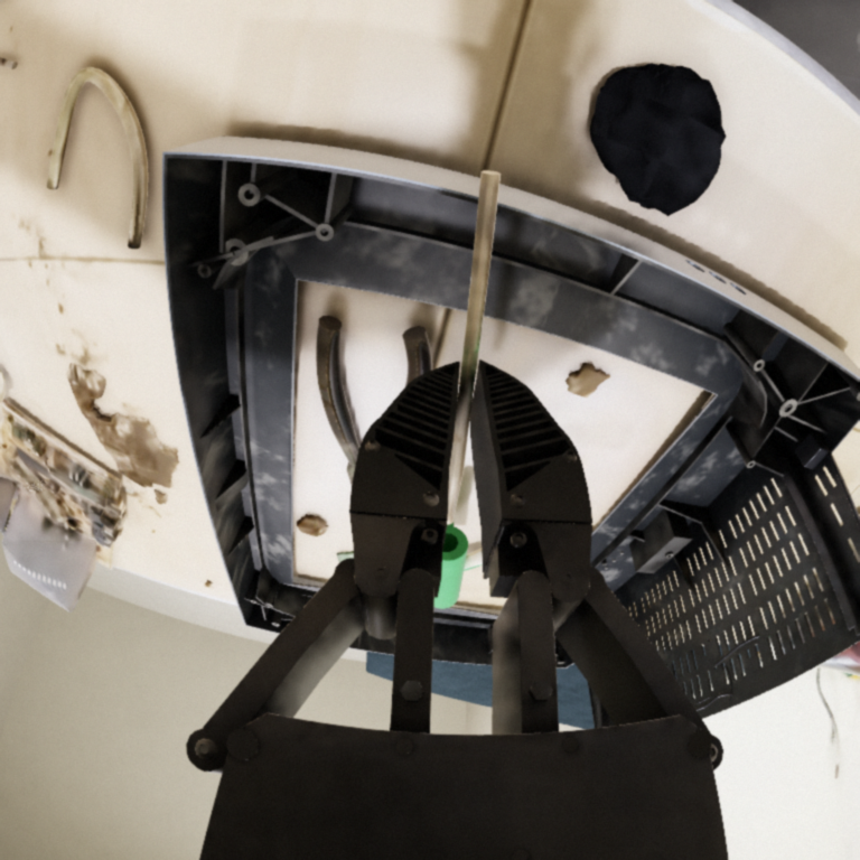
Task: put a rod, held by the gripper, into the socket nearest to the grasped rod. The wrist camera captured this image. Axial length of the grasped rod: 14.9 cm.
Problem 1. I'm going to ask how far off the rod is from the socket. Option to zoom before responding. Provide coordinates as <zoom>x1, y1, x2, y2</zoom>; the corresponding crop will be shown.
<zoom>390, 460, 520, 590</zoom>
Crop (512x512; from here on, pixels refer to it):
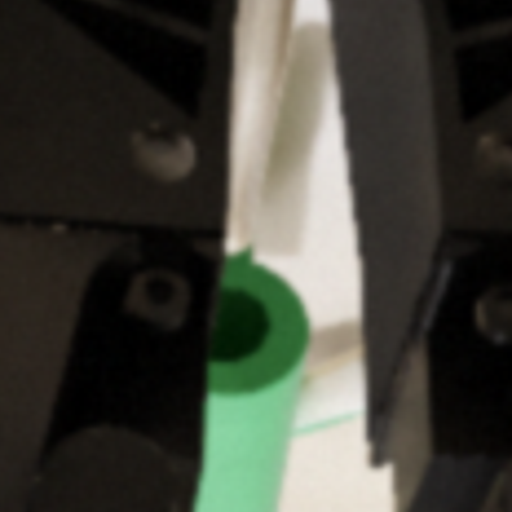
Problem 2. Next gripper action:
Shift the rod 4.2 mm further from the camera. Then guide it straight in.
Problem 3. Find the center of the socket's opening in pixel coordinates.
(226, 324)
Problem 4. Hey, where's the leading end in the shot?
(232, 238)
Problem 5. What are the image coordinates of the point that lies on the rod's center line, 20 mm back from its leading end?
(246, 137)
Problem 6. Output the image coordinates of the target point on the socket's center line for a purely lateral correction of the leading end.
(238, 210)
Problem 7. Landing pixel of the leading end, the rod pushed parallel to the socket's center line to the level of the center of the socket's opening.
(221, 351)
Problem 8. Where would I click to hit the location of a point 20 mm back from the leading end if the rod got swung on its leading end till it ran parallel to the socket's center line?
(242, 133)
